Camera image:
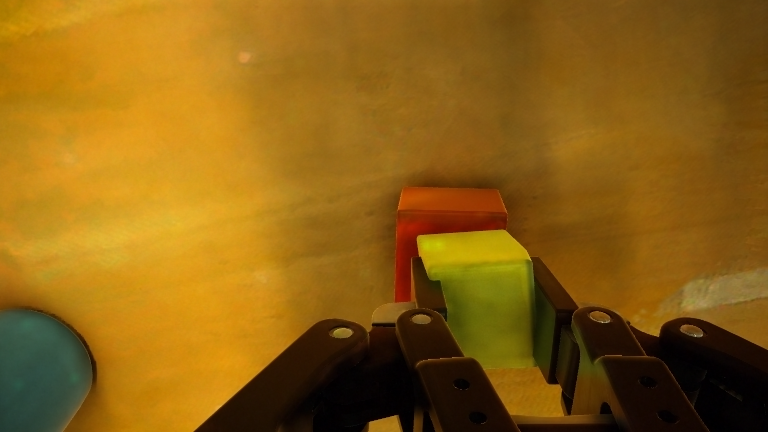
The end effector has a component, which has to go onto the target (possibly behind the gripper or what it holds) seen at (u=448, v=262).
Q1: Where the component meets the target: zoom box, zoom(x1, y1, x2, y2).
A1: zoom(310, 170, 570, 430)
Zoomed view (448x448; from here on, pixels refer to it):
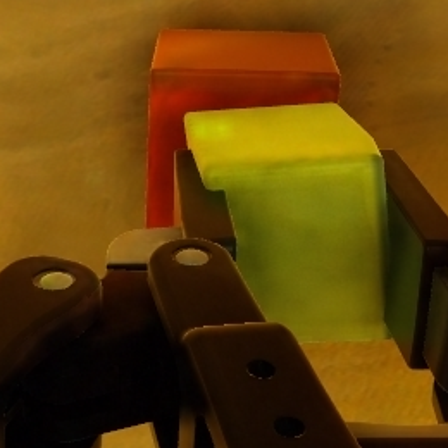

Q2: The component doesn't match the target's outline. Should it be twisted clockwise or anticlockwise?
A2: clockwise

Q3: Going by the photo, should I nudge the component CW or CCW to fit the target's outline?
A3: Nudge it 8.9° CW.

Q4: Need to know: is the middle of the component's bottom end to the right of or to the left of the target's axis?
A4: right

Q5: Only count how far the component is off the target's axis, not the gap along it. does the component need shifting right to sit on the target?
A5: no

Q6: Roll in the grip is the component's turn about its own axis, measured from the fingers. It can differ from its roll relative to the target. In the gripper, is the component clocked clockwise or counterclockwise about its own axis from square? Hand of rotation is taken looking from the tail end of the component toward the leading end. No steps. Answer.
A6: counterclockwise

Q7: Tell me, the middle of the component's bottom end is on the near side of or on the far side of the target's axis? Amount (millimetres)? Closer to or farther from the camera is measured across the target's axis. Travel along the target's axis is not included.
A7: far side, 4.4 mm

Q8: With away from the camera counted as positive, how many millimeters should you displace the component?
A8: -4.4 mm

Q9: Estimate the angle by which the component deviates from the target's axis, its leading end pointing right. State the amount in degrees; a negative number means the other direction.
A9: -0.1

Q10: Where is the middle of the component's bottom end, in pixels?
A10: (268, 183)

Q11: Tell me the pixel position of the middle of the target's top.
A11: (239, 159)

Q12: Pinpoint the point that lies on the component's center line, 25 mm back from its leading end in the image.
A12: (279, 246)

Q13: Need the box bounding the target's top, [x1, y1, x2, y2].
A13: [144, 68, 343, 246]

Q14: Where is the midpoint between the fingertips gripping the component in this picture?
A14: (278, 195)

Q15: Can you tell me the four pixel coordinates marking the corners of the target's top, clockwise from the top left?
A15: (146, 68), (343, 73), (327, 246), (144, 238)

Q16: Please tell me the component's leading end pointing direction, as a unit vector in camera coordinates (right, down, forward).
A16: [0.08, -0.31, 0.95]

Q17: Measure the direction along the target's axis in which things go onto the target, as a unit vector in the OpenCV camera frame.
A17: [0.08, -0.33, 0.94]

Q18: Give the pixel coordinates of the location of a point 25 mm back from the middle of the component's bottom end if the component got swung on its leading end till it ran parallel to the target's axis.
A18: (279, 249)

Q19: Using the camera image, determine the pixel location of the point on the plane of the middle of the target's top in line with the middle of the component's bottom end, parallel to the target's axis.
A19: (267, 176)
